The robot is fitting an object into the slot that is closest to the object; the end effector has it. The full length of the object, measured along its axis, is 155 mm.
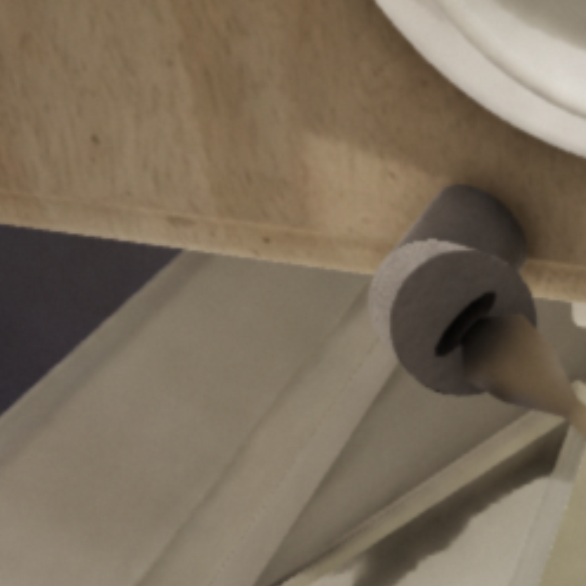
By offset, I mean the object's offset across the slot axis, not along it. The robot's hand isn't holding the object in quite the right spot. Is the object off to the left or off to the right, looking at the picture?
It's off to the right.
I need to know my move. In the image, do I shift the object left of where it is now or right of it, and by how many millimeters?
Left of it, 1.2 mm
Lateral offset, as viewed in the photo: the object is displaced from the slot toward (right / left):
Right
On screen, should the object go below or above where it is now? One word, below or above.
above
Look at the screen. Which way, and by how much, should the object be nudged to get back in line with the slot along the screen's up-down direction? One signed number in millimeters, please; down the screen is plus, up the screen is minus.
-1.2 mm
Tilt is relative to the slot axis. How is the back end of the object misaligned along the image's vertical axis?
Tilted down
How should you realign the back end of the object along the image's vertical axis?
Tilt it up
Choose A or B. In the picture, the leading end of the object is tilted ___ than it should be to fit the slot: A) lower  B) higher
B
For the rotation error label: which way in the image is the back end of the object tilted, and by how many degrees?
Right, 5°
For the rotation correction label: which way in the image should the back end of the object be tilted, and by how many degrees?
Left, 5°
